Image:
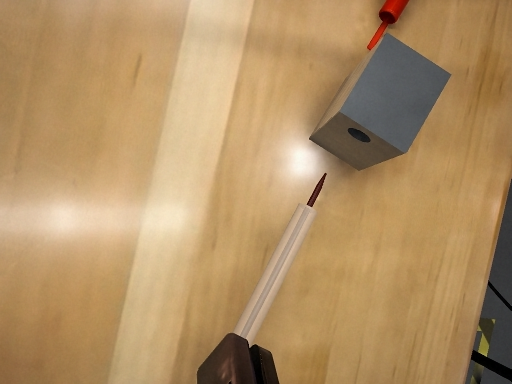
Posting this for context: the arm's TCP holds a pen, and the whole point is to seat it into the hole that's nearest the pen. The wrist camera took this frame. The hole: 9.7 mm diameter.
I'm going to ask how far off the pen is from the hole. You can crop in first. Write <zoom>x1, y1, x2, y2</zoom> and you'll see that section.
<zoom>270, 90, 430, 250</zoom>
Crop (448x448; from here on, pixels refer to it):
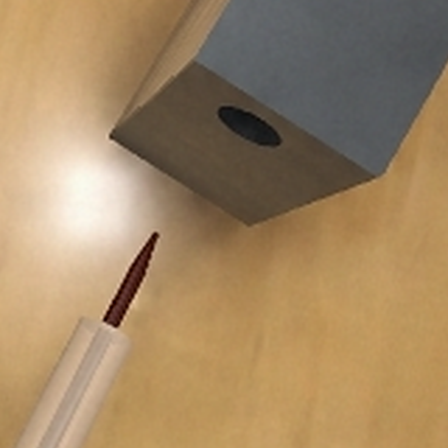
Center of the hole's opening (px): [249, 126]
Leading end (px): [156, 233]
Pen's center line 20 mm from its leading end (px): [93, 357]
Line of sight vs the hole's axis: 70 deg
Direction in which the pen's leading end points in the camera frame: [0.47, -0.85, 0.24]
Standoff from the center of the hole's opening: 17.9 mm
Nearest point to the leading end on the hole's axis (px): [183, 237]
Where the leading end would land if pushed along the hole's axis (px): [219, 126]

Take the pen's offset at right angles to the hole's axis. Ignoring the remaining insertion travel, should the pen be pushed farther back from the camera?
No.

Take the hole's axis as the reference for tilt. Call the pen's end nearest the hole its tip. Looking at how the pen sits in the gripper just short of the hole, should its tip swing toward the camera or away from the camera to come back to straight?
Its tip should swing 7° toward the camera.

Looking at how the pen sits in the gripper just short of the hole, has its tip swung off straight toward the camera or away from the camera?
Its tip has swung 7° away from the camera.

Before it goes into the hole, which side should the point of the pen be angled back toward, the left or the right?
It should be angled back toward the right.

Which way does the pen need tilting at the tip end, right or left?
Right
